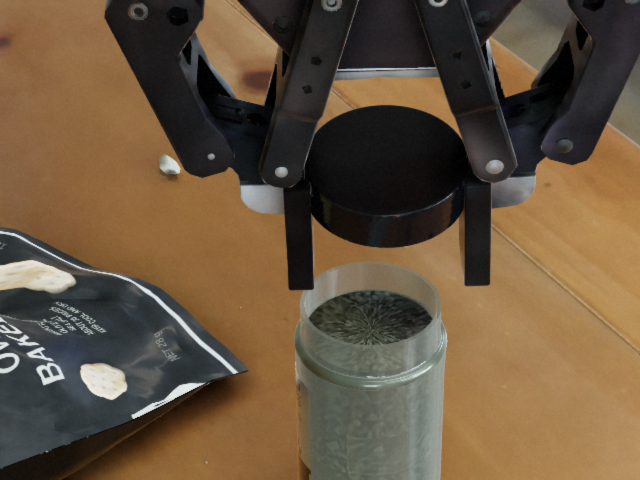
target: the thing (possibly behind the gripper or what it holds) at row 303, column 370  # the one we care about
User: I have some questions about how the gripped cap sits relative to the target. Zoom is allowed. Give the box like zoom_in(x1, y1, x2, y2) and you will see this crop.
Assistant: zoom_in(240, 70, 600, 430)
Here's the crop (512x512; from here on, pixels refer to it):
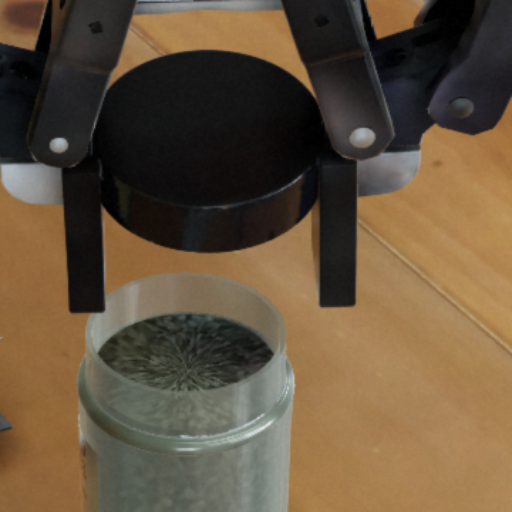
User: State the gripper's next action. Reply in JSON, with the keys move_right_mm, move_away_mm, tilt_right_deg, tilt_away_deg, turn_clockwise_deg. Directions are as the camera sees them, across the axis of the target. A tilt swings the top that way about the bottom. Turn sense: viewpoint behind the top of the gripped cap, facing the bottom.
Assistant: {"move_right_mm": -3.9, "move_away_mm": -5.7, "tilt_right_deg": 0, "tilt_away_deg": 9, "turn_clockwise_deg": 0}
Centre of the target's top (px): (186, 331)
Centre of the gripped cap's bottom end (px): (207, 171)
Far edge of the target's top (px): (186, 271)
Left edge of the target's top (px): (84, 330)
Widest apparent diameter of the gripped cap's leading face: 231 px
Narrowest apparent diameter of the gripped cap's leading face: 159 px
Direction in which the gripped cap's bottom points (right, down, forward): [0.02, 0.71, 0.71]
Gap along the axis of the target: 34.6 mm
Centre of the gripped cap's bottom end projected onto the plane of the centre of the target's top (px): (206, 314)
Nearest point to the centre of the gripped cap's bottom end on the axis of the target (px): (186, 188)
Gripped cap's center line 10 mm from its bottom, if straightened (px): (208, 128)
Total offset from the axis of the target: 6.9 mm
